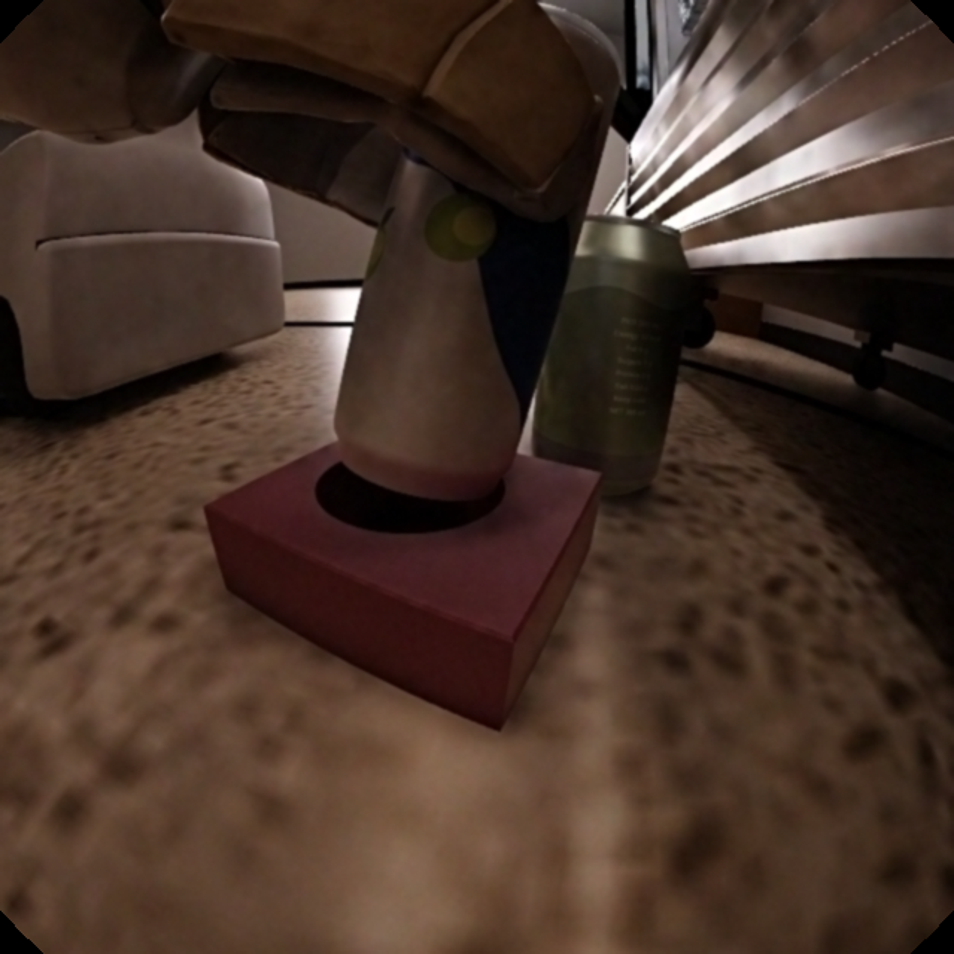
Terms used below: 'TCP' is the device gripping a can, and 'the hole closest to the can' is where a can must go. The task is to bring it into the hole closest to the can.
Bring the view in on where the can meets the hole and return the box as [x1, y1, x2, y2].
[130, 160, 620, 650]
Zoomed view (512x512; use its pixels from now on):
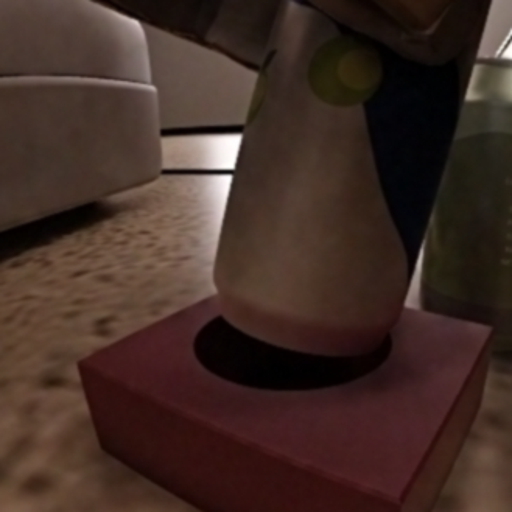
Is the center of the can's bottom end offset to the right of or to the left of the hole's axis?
right
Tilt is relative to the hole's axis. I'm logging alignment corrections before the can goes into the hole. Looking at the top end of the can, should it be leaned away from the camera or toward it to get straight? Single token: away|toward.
toward
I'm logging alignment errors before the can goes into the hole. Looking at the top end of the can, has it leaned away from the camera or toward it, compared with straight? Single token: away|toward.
away
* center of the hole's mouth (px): x=292, y=336
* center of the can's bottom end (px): x=300, y=320
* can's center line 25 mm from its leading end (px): x=321, y=235
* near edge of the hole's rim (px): x=292, y=390
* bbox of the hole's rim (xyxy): [193, 300, 392, 390]
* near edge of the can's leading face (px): x=303, y=355
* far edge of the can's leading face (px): x=298, y=296
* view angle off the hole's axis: 64°
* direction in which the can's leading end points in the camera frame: [-0.26, 0.91, 0.31]
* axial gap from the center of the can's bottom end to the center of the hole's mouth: 0.5 cm
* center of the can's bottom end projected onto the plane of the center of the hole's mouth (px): x=300, y=338
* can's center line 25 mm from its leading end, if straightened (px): x=300, y=234
